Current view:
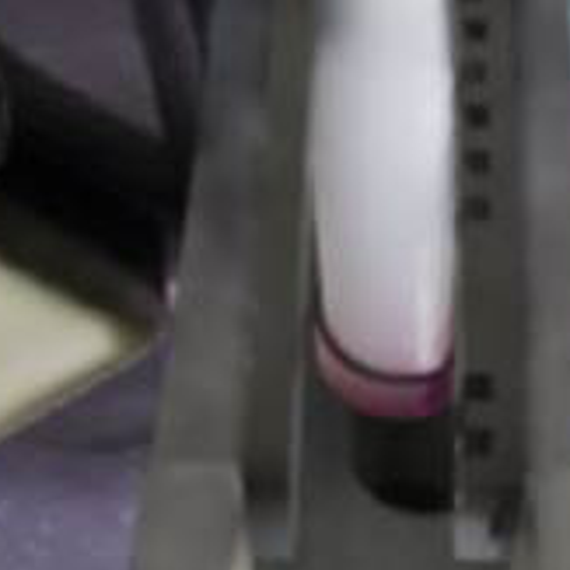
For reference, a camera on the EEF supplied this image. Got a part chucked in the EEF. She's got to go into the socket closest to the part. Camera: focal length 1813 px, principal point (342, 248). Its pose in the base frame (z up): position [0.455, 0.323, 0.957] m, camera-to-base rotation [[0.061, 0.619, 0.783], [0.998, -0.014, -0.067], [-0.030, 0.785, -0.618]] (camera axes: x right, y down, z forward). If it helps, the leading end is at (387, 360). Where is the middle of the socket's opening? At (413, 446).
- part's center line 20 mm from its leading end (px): (391, 236)
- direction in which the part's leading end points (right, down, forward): [0.00, 0.63, 0.77]
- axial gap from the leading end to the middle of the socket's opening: 14 mm
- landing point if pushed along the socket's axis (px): (392, 434)
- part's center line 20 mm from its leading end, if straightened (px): (378, 239)
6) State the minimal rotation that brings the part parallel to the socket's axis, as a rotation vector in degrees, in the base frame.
[0, 1, 4]
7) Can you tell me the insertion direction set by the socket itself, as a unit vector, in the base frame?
[1.00, 0.00, 0.00]
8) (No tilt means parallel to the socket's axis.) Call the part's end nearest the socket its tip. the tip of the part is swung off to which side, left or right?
left
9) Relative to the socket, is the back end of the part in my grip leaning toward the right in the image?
Yes
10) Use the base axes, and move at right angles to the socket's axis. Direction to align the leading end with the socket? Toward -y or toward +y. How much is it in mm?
2 mm +y
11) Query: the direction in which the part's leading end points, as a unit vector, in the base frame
[1.00, -0.06, 0.02]
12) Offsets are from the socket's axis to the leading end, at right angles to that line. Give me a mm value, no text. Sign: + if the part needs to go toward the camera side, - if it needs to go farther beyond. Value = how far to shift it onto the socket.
2
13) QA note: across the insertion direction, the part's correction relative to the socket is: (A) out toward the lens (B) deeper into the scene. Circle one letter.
A
